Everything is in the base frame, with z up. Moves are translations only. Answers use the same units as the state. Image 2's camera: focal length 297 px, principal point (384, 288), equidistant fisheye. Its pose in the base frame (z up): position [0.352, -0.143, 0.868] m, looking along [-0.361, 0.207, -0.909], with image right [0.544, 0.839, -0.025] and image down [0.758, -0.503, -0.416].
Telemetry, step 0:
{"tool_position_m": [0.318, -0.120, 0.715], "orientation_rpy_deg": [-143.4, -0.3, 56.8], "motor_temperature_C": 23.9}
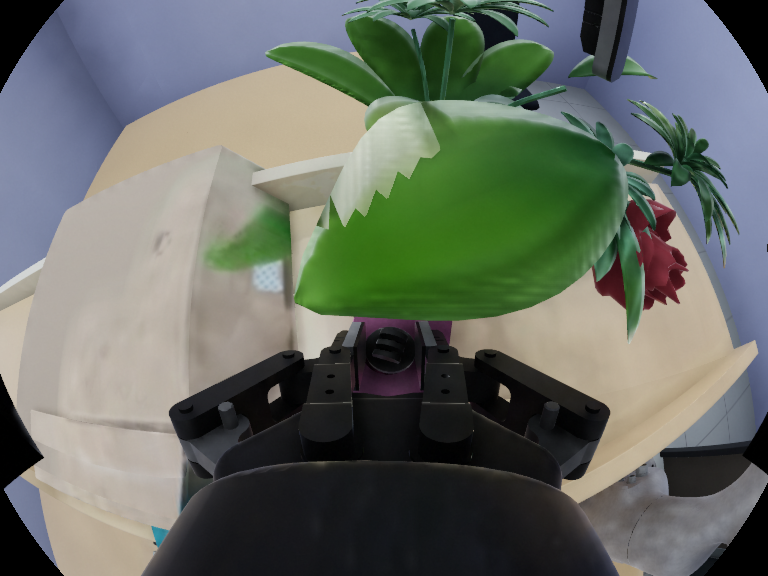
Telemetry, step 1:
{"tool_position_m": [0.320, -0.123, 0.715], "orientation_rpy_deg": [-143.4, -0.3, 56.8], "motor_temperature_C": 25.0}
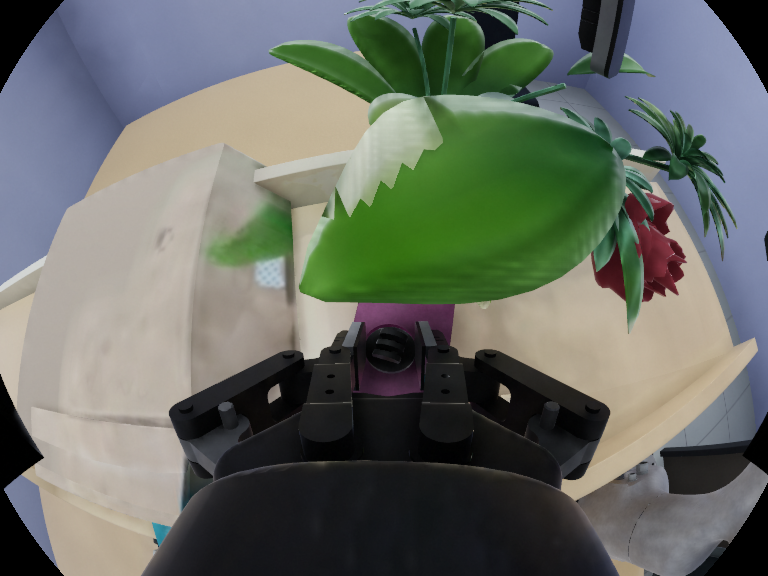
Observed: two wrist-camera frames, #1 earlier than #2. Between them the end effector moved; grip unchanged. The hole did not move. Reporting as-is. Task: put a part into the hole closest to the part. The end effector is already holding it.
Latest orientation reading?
[-143.4, -0.3, 56.8]

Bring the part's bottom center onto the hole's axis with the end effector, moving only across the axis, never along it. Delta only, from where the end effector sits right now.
[-0.003, 0.001, 0.000]

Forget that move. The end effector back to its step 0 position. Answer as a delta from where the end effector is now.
[-0.002, 0.003, 0.000]
